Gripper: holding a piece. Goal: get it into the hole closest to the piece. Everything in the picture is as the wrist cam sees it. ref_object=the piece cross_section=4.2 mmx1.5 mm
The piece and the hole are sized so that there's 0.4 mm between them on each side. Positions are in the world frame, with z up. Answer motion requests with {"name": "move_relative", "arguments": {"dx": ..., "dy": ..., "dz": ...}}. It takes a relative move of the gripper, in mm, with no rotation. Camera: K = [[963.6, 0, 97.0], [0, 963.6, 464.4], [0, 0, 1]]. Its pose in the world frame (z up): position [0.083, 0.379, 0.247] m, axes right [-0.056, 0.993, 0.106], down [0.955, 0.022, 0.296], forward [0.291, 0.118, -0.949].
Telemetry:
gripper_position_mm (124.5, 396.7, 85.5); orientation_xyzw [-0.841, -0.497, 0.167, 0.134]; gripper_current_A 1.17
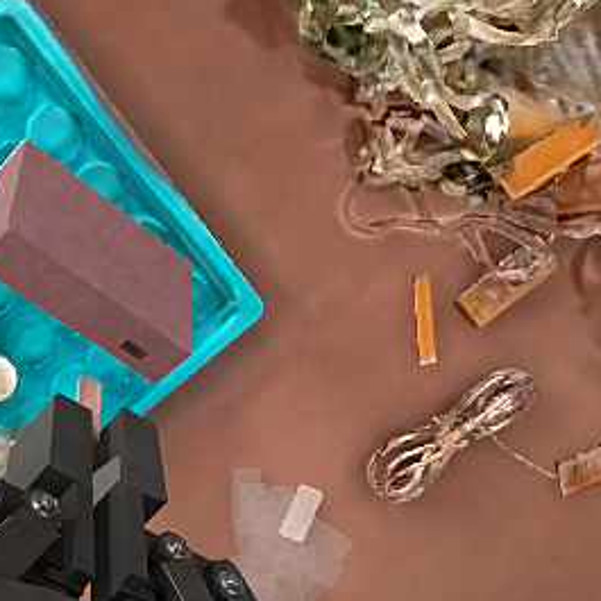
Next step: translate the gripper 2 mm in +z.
{"name": "move_relative", "arguments": {"dx": 0.0, "dy": 0.0, "dz": 2.0}}

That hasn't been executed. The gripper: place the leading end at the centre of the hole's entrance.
{"name": "move_relative", "arguments": {"dx": -5.9, "dy": 7.7, "dz": 0.3}}
